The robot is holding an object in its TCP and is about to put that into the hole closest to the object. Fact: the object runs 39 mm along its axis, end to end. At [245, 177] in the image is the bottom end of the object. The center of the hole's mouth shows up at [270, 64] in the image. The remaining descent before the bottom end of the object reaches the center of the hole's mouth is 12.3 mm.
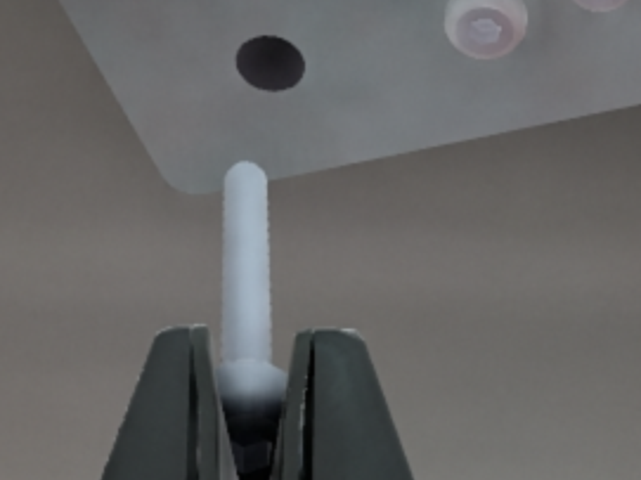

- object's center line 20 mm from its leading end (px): [246, 298]
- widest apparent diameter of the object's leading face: 43 px
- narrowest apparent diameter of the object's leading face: 39 px
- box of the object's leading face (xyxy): [224, 158, 266, 197]
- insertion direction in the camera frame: [0.11, -0.73, 0.68]
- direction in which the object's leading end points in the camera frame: [-0.04, -0.50, 0.86]
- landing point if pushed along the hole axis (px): [266, 82]

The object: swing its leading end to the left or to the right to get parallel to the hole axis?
right

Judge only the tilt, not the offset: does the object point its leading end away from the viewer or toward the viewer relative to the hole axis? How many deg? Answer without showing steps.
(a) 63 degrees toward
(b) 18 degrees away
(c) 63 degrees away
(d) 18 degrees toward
b

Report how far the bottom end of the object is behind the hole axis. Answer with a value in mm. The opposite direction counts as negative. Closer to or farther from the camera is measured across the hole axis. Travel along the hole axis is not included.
+2.0
